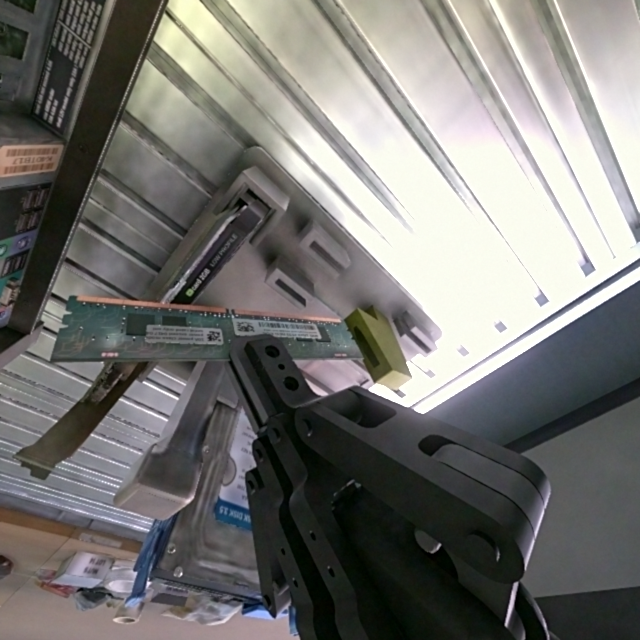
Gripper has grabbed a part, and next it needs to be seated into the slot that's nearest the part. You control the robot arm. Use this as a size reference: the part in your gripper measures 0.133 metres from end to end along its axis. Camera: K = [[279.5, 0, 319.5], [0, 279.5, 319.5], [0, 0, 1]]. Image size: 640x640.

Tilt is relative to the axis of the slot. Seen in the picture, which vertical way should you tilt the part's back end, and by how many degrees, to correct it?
Up, 17°
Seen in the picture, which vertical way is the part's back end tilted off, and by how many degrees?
Down, 17°
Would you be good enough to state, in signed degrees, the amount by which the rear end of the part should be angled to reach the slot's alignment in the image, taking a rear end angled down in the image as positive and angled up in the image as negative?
-17°
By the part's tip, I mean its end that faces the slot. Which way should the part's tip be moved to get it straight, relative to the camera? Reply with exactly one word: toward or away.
away
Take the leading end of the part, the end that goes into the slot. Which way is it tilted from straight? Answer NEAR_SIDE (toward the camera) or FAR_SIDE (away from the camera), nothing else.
NEAR_SIDE
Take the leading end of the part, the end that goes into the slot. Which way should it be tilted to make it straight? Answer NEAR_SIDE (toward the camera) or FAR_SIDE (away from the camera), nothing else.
FAR_SIDE
